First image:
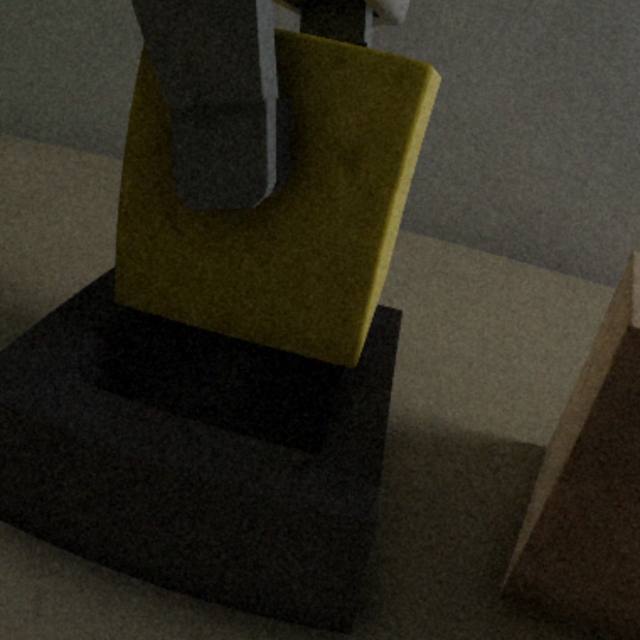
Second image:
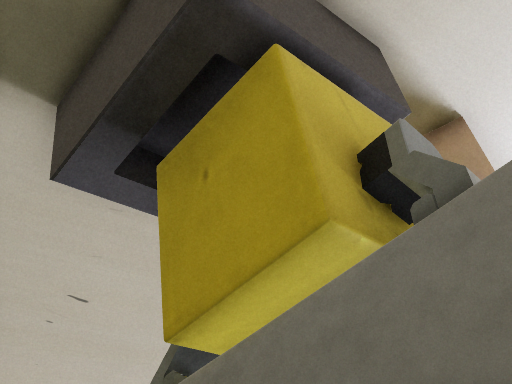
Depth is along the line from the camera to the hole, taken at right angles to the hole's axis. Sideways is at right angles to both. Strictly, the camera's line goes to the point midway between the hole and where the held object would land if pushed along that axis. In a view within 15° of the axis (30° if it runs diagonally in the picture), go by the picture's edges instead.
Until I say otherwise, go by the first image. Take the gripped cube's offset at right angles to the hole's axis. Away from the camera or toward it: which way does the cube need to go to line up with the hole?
toward
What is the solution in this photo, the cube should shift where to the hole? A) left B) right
A
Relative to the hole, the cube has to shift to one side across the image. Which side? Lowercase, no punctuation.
left
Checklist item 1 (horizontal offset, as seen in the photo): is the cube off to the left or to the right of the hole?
Right
